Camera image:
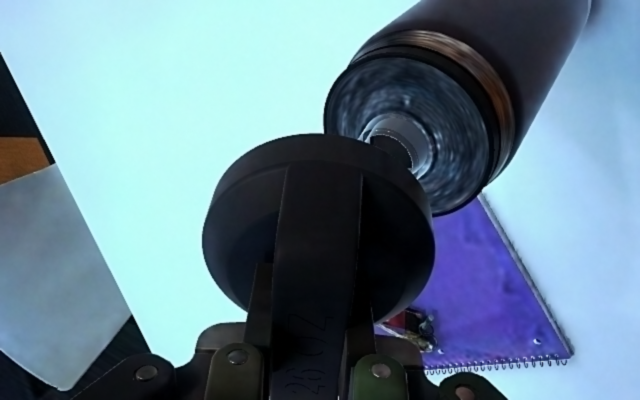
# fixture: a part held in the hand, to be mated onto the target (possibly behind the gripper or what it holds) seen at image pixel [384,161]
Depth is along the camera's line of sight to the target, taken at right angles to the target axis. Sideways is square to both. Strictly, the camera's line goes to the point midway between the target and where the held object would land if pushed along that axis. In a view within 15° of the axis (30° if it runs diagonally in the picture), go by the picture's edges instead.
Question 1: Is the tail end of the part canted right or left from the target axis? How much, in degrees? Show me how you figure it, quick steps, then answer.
Leading end at (320, 227)
50 mm back along its center line: (308, 346)
If it were straight, that would be at (233, 324)
The difference has a component of 70.2 px right
At about 3.62 px/mm, that's 70.2 / 3.62 = 19.4 mm
Its tail end leans asin(19.4 / 50) = 23° that way, so its leading end points left
Answer: right, 23°

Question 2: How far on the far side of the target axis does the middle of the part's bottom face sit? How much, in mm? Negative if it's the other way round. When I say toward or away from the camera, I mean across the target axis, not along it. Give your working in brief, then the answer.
Leading end at (320, 227), target at (384, 161)
Gap along the axis ≈ 47.5 mm
Pushed straight on, it lands at (378, 162)
Its miss has a component of 5.5 px farther from the camera
Scale that way ≈ 1.98 px/mm
Offset = 5.5 / 1.98 = 2.8 mm
Answer: 2.8

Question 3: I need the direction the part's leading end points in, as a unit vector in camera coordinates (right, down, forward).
[0.07, -0.62, 0.78]
